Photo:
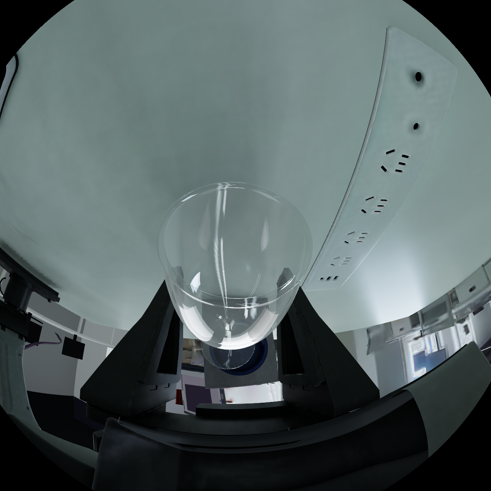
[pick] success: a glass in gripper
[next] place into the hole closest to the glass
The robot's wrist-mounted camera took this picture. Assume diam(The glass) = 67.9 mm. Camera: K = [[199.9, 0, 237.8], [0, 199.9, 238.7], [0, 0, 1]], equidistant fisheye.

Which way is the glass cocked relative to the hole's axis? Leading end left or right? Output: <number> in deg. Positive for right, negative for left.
6
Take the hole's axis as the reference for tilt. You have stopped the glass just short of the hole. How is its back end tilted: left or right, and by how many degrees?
Left, 6°
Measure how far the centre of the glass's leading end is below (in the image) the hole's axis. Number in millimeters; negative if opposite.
-3
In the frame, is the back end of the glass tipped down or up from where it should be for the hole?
up
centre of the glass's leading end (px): (228, 343)
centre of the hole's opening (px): (239, 347)
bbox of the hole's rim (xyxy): [213, 322, 264, 371]
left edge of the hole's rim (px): (213, 346)
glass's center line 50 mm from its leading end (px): (228, 335)
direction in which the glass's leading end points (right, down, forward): [-0.06, 0.63, 0.78]
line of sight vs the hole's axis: 11°
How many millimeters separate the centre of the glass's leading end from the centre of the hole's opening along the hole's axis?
Unclear from nearly end-on: probably 0 to 29 mm. A look from the side would help.
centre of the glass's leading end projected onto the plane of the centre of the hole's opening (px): (227, 344)
